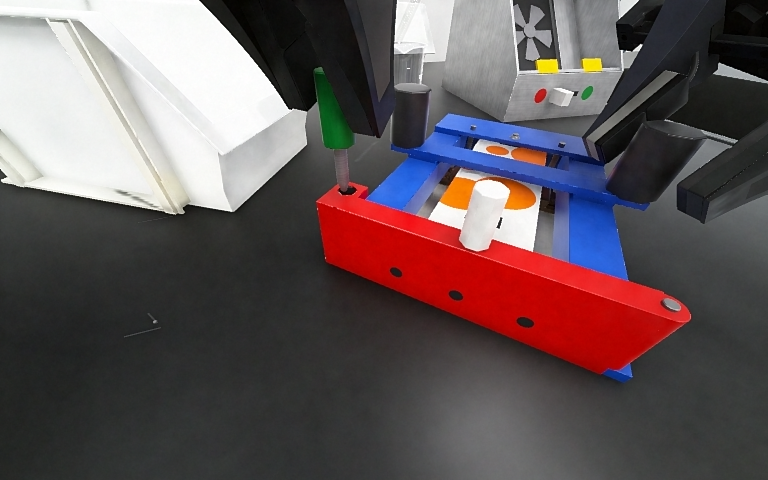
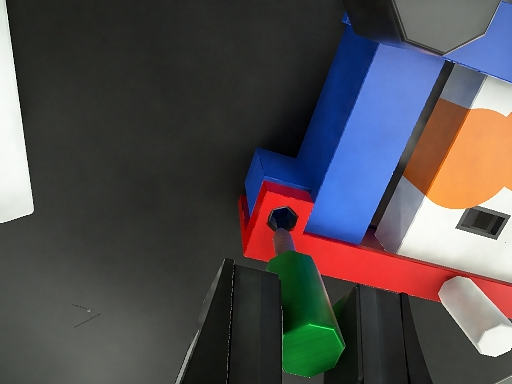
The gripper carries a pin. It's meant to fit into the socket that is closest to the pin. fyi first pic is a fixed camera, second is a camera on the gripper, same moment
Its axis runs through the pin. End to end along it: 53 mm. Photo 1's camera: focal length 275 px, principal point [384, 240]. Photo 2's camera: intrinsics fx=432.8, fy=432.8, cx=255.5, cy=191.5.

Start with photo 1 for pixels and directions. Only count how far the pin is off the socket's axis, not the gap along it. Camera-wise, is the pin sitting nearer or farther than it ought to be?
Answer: nearer
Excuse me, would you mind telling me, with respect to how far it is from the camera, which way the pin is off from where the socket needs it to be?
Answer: Too near the camera
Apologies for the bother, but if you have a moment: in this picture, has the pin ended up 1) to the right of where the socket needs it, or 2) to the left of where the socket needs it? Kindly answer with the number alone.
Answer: 2
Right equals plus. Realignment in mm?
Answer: 2 mm
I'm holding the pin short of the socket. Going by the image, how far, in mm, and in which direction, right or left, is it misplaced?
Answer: 2 mm, left
